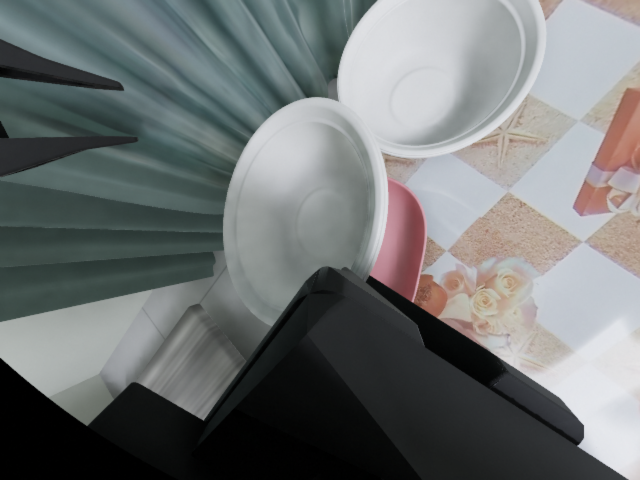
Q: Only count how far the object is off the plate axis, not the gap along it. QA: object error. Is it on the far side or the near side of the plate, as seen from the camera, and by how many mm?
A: Far side, 1.5 mm

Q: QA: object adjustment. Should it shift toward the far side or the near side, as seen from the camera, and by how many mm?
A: Near side, 1.5 mm

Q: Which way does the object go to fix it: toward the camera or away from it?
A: Toward the camera, 1.5 mm.

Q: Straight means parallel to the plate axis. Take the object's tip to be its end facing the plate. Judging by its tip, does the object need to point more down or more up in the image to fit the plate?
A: up

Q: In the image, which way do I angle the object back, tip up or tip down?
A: Tip up

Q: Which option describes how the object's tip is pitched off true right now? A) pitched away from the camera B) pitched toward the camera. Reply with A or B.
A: B

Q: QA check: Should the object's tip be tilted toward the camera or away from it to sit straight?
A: The tip should be tilted 21° away from the camera.

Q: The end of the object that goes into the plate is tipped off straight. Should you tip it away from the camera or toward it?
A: away

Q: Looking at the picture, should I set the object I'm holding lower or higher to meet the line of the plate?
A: lower

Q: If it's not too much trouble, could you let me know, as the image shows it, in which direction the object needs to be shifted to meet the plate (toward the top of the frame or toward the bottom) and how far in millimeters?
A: Toward the bottom of the frame, 23.5 mm

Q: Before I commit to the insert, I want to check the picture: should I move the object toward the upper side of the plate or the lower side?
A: Move it toward the lower side in the picture.
